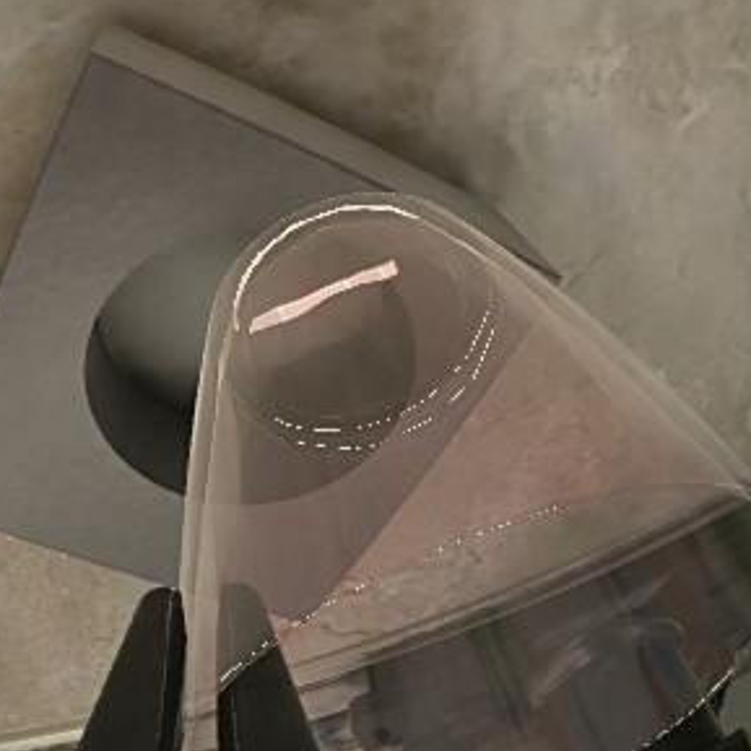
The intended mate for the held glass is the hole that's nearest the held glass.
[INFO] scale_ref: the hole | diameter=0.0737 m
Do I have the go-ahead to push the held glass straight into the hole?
No. Swing the held glass's rear end 5 degrees closer to the camera, pivoting on its leading end. Move the held glass 24.2 mm left and 9.1 mm farther from the camera. Then guide it straight in.
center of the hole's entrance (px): (252, 379)
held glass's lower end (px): (355, 324)
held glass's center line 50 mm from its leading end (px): (427, 496)
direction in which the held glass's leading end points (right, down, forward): [-0.07, -0.49, 0.87]
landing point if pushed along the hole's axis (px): (351, 314)
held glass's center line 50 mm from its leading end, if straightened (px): (417, 479)
